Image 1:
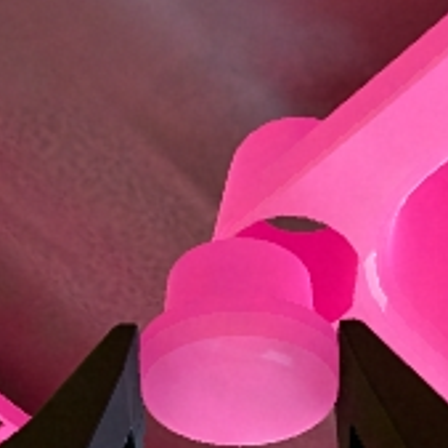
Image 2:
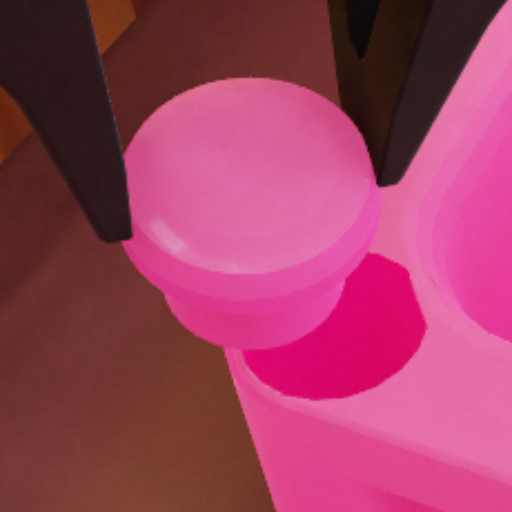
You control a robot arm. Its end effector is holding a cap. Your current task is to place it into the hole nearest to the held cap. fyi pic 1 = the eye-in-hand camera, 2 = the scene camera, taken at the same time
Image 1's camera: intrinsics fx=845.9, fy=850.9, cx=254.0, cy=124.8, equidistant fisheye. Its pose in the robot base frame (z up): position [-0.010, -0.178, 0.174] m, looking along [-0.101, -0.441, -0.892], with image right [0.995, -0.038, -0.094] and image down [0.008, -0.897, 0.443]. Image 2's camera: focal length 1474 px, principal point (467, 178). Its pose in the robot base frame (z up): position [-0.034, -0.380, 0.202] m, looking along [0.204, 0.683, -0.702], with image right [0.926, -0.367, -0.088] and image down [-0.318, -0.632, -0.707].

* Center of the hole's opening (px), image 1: (291, 277)
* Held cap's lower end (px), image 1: (239, 288)
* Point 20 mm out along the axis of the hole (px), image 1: (283, 358)
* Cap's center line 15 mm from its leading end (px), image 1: (239, 366)
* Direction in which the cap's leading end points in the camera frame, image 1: [-0.02, -0.61, 0.79]
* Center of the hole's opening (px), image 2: (334, 322)
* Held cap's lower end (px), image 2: (254, 270)
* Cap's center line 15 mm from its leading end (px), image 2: (249, 197)
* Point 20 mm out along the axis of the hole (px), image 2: (308, 210)
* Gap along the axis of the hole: 9 mm
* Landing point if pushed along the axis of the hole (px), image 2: (267, 318)
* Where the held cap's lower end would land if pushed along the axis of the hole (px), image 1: (245, 254)

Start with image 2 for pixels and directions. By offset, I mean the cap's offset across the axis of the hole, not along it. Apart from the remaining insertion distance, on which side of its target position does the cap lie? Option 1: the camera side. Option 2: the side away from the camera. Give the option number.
2

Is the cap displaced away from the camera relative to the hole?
Yes

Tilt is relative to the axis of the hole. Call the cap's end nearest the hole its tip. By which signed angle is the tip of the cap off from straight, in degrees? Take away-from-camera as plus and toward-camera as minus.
+11°

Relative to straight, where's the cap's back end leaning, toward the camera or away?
It's leaning toward the camera.

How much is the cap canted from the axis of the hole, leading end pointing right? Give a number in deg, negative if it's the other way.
-7
